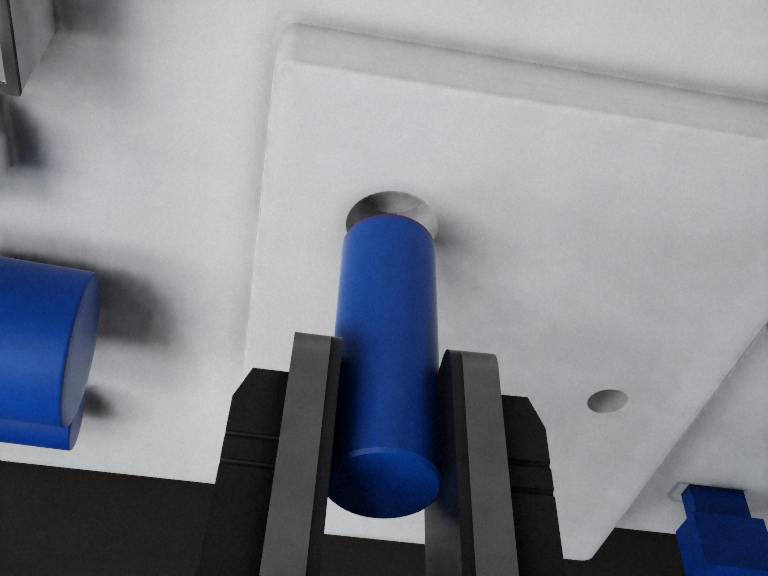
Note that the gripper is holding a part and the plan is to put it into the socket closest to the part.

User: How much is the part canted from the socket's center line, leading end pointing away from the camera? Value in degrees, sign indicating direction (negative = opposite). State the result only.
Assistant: 3
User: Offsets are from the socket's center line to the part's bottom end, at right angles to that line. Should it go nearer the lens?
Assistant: No
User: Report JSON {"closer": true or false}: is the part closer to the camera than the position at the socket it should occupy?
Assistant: {"closer": true}
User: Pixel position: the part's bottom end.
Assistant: (388, 248)
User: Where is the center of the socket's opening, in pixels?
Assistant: (391, 226)
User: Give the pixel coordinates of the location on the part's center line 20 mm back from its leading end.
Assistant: (386, 331)
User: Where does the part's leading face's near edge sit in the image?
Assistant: (389, 212)
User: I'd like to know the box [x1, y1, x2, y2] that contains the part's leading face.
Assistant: [342, 212, 435, 282]
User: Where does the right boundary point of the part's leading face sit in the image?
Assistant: (435, 249)
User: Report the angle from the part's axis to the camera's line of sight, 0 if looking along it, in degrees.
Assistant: 41
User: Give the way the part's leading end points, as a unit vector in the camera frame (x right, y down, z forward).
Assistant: [0.02, -0.68, 0.73]
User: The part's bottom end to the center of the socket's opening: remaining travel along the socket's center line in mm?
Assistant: 10.6 mm
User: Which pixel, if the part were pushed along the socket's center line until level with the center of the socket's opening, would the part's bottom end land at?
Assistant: (389, 208)
